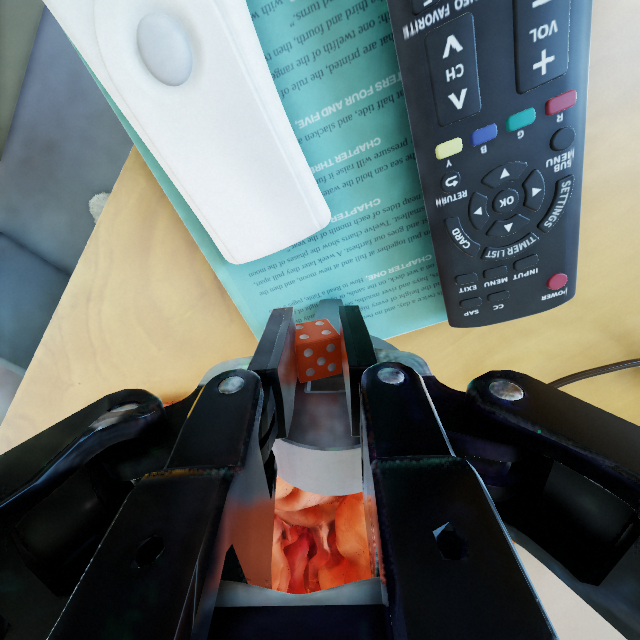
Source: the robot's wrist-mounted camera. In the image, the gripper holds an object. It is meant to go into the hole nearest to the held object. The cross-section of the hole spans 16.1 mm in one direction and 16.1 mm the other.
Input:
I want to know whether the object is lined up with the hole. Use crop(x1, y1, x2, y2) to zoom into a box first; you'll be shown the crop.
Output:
crop(270, 320, 390, 440)
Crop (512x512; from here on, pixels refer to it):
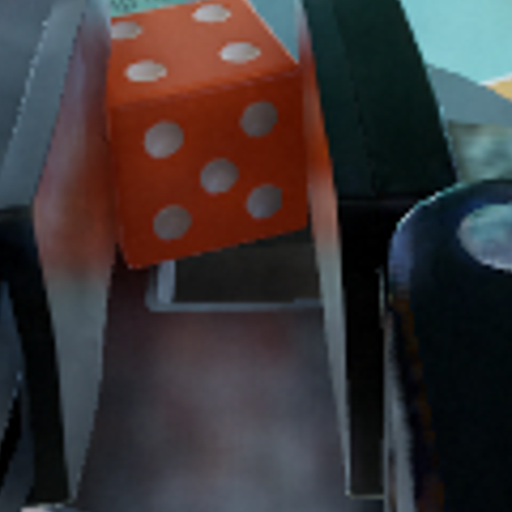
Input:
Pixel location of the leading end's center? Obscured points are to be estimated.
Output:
(195, 201)
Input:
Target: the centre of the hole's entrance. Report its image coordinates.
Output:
(262, 229)
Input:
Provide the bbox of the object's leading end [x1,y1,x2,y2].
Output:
[90, 139, 312, 275]
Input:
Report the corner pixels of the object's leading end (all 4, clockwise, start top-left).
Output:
(90, 175), (252, 139), (312, 231), (129, 275)
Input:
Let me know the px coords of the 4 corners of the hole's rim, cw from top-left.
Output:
(169, 170), (355, 164), (372, 299), (156, 303)
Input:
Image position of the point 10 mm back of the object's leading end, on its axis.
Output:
(186, 95)
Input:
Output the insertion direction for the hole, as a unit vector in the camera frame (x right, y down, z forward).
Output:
[0.06, 0.86, 0.50]
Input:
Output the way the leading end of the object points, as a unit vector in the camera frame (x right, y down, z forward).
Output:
[0.07, 0.90, 0.42]
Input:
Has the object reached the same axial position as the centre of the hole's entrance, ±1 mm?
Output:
yes
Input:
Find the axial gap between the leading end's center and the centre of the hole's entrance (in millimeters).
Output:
1.0
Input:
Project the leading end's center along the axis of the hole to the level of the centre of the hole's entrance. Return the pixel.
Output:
(196, 211)
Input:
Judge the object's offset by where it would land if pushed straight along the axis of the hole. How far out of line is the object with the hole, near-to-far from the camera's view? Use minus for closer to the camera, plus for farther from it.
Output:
+2.8 mm
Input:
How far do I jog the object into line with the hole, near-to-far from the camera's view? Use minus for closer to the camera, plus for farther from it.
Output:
-2.8 mm
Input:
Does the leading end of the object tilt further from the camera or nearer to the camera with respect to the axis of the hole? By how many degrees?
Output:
5° nearer
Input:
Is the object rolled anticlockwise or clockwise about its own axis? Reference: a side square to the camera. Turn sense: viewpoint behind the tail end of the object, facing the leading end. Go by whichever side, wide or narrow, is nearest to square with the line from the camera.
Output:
anticlockwise
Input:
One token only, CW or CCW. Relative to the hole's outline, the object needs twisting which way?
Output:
CW
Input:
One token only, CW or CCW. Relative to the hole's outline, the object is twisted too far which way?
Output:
CCW
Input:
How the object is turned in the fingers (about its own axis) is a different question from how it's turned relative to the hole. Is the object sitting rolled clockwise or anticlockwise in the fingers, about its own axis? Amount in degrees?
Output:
17° anticlockwise
